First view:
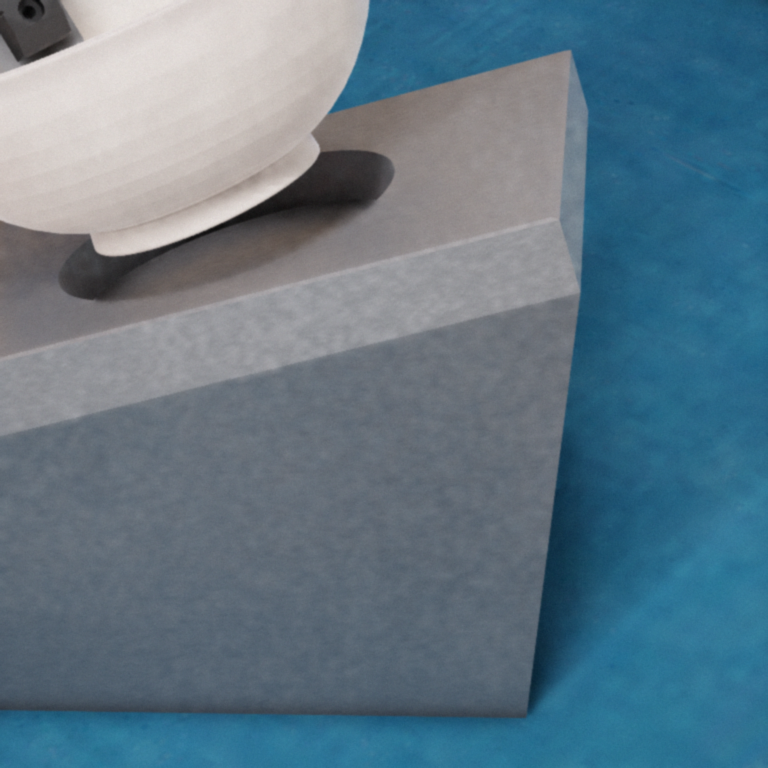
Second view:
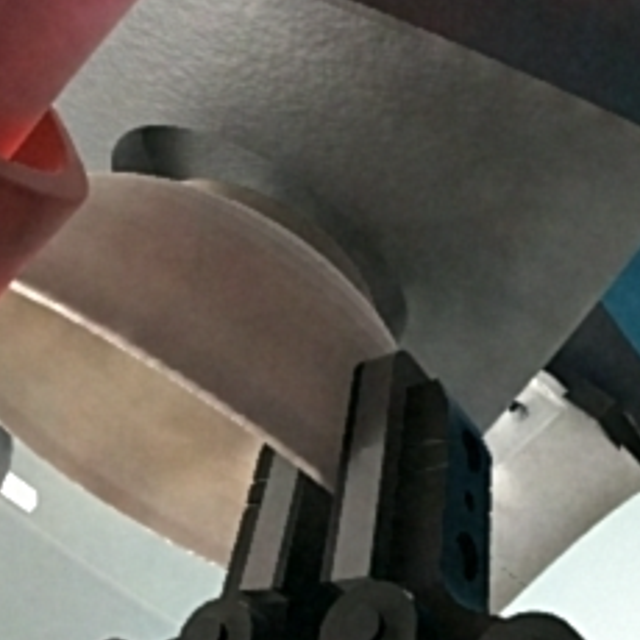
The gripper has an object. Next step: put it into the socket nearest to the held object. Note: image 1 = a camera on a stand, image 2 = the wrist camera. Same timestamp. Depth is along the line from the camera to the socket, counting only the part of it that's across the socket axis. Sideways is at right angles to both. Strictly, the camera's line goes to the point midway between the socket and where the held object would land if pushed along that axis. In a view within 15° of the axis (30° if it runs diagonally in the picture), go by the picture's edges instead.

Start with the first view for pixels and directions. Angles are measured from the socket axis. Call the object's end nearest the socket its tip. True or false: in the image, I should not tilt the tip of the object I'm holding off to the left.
False
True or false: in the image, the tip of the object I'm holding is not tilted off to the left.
True
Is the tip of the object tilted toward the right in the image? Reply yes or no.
yes
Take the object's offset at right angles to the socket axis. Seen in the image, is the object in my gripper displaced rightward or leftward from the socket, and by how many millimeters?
Leftward, 2.4 mm
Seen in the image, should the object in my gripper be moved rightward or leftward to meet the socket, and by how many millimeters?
Rightward, 2.4 mm
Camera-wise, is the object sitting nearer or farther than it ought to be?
farther
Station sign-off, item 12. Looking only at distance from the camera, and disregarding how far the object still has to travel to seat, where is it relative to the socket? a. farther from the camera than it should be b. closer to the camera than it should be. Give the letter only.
a
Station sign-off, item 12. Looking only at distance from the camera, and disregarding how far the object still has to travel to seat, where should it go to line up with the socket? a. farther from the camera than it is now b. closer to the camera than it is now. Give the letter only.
b
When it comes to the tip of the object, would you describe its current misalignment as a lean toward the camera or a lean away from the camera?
Toward
